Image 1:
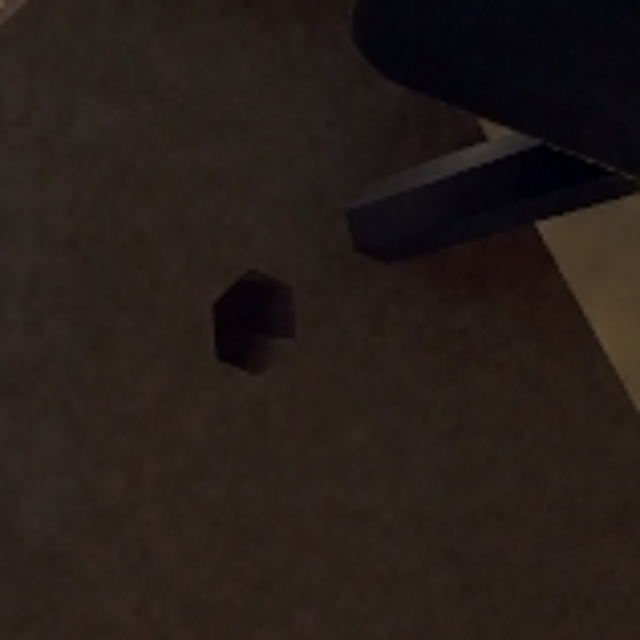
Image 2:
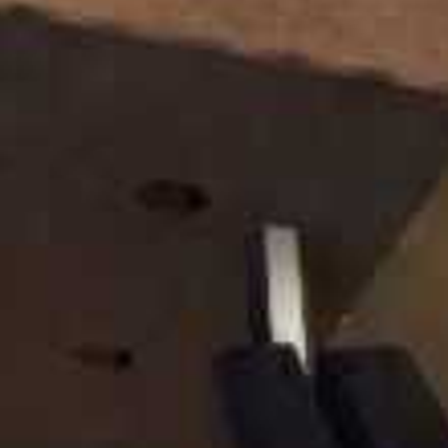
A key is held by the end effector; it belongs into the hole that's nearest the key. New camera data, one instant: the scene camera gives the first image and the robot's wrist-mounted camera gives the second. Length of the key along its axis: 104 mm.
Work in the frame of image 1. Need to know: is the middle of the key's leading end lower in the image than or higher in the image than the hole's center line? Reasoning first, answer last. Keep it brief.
Leading end at [377, 224], hole at [254, 323]
Gap along the axis ≈ 2.5 mm
Pushed straight in, it lands at [353, 221]
Its miss has a component of 113.7 px up in the image
Scale that way ≈ 15.71 px/mm
Offset = 113.7 / 15.71 = 7.2 mm
So: higher
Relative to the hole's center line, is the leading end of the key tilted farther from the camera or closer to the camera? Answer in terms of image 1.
farther
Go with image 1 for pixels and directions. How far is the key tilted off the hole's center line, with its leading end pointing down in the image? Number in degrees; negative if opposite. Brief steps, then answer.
Leading end at [377, 224]
10 mm back along its center line: [474, 193]
If it were straight, that would be at [482, 233]
The difference has a component of 39.4 px up in the image
At about 17.3 px/mm, that's 39.4 / 17.3 = 2.3 mm
Its rear end leans asin(2.3 / 10) = 13° that way, so its leading end points down in the image
So: 13
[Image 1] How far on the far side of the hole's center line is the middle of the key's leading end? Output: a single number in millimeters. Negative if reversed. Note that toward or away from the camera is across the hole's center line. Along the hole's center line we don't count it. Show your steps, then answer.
Image 1: leading end at [377, 224], hole at [254, 323]
Image 2: leading end at [274, 240], hole at [172, 197]
Let g be the gap along the axis, d the offset away from image 1's camera, and s the offset downward in image 1
s ≈ -7.2 mm
In image 1 it looks 6.2 mm out along the axis: 0.58 g + 0.82 d + 0.03 s = 6.2
In image 2 it looks 2.6 mm out along the axis: 0.9 g + 0.36 d + 0.26 s = 2.6
Solving: g = 2.6 mm, d = 6.0 mm
So: 6.0
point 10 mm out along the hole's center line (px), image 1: [349, 339]
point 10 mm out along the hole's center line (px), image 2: [158, 299]
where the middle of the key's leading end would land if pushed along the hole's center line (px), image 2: [277, 215]
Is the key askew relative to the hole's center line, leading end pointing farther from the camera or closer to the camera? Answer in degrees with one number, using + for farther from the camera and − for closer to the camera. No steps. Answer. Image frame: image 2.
12
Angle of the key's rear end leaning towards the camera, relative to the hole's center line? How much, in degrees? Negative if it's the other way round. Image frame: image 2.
12
